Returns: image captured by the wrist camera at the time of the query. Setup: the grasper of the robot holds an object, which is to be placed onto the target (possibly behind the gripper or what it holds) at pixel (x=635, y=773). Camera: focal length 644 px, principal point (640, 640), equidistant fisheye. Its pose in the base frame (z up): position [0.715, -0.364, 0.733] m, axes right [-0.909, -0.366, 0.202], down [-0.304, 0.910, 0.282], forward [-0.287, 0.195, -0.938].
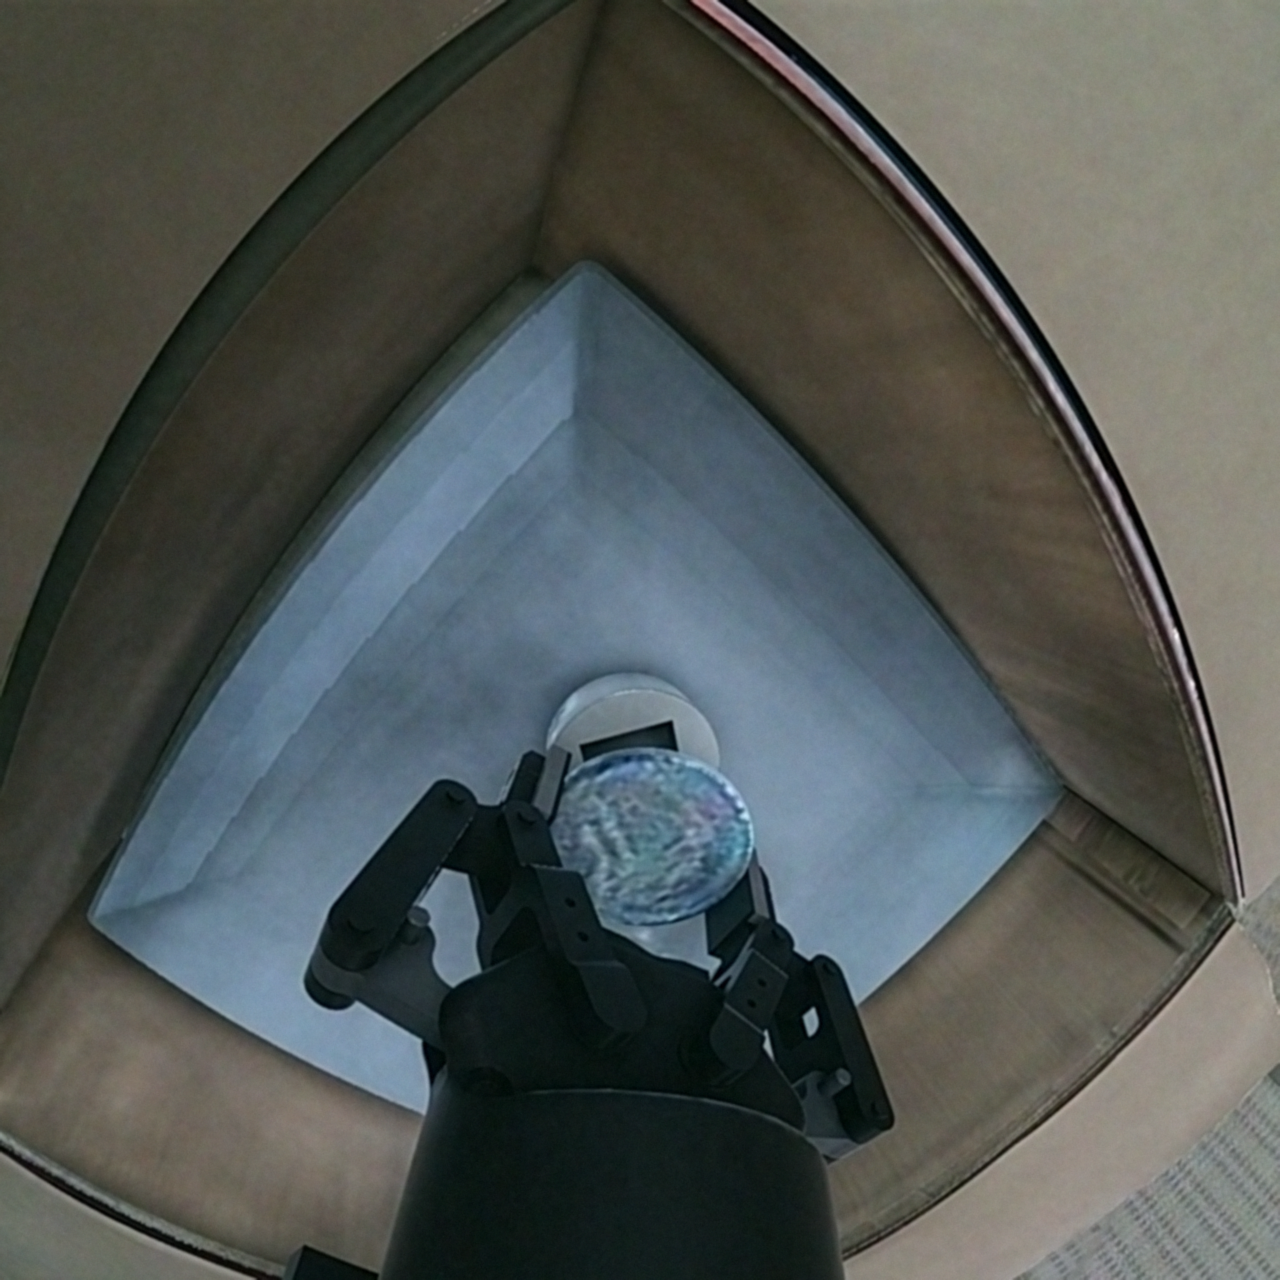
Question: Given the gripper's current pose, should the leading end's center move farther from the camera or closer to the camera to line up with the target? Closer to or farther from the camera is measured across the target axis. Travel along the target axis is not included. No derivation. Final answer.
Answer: Closer

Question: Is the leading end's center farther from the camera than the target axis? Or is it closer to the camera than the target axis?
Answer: Farther

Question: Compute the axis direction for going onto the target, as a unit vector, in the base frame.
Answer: [0.00, 0.00, -1.00]

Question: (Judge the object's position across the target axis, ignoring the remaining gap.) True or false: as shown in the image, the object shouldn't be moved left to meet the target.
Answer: True

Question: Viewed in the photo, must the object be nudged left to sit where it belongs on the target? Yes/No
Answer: No

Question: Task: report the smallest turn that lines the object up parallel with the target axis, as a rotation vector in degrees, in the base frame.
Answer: [6, -11, 0]

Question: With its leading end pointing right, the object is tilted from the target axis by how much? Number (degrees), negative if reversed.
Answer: 12

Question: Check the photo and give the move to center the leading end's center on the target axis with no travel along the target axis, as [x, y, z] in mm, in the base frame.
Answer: [0.4, -8.5, 0.0]

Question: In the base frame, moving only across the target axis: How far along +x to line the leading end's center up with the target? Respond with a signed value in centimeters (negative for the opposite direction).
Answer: 0.04

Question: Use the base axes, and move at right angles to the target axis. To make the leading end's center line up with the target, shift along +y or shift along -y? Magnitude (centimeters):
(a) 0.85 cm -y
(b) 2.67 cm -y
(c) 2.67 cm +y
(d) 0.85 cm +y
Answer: a

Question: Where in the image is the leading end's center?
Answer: (645, 840)

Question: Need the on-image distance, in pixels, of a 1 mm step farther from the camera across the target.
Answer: 2.5

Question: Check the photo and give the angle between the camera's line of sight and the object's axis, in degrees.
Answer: 36

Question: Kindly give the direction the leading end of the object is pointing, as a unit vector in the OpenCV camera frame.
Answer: [0.01, -0.31, 0.95]

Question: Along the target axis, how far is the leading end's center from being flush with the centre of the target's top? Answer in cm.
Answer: 2.82 cm

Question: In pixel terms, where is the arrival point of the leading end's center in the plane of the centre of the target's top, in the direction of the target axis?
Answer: (627, 794)
